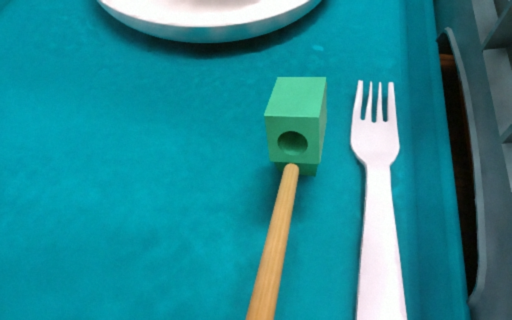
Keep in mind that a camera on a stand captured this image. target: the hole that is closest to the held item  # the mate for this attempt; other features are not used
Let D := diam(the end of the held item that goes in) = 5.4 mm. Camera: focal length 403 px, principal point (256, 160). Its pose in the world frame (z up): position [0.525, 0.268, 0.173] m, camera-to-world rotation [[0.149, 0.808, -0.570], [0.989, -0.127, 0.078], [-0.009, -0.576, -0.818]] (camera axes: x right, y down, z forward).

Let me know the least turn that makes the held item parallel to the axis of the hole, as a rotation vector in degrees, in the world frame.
[1, 2, -1]
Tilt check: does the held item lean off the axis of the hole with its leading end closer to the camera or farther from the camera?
farther
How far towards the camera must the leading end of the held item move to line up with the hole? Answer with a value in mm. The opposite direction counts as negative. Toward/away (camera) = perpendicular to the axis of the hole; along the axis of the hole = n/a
1
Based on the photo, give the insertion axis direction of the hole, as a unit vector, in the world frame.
[-0.90, 0.35, -0.24]
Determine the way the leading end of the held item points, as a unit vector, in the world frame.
[-0.90, 0.34, -0.27]
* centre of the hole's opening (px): (292, 143)
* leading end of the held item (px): (292, 167)
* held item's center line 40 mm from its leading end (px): (271, 266)
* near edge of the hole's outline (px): (295, 131)
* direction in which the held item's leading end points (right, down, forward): [0.20, -0.62, 0.76]
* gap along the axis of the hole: 12 mm
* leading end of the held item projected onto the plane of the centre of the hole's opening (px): (297, 145)
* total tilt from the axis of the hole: 2°
